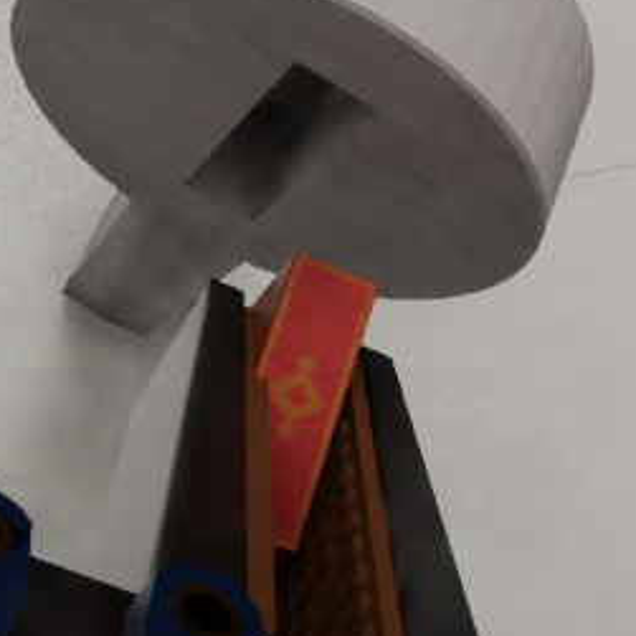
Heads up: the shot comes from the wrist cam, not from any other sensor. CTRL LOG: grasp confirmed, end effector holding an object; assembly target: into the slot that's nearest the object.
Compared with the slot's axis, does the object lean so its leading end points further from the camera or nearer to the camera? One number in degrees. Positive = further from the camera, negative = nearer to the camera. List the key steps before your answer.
If it were straight, the object would be seen about 68° from end-on
It's seen about 70° from end-on
Its back end leans 70 - 68 = 2° further from the camera, so its leading end points nearer to the camera
Answer: -2
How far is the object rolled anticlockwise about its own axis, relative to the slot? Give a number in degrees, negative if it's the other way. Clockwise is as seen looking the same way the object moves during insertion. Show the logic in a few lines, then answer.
Across its leading end, its midline runs from (252, 303) to (328, 332)
Matched to the slot, that would run from (254, 302) to (326, 333)
So it's rolled about 7° anticlockwise
Answer: 7
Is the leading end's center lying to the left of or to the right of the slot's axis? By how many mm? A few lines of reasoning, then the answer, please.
Leading end at (290, 318), slot at (270, 151)
Gap along the axis ≈ 20.6 mm
Pushed straight in, it lands at (347, 187)
Its miss has a component of 84.6 px to the right
Scale that way ≈ 7.46 px/mm
Offset = 84.6 / 7.46 = 11.3 mm
Answer: Right, 11.3 mm
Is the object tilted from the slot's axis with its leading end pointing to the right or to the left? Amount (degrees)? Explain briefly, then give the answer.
Leading end at (290, 318)
10 mm back along its center line: (266, 390)
If it were straight, that would be at (260, 386)
The difference has a component of 6.5 px to the right
At about 8.06 px/mm, that's 6.5 / 8.06 = 0.8 mm
Its back end leans asin(0.8 / 10) = 5° that way, so its leading end points to the left
Answer: Left, 5°
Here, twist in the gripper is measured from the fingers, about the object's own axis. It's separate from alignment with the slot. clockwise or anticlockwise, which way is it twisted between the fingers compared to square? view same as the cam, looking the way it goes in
anticlockwise
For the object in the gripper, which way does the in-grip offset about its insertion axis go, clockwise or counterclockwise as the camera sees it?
counterclockwise
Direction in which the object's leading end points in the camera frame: [0.27, -0.86, 0.43]
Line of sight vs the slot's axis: 61°
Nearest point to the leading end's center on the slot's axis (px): (209, 280)
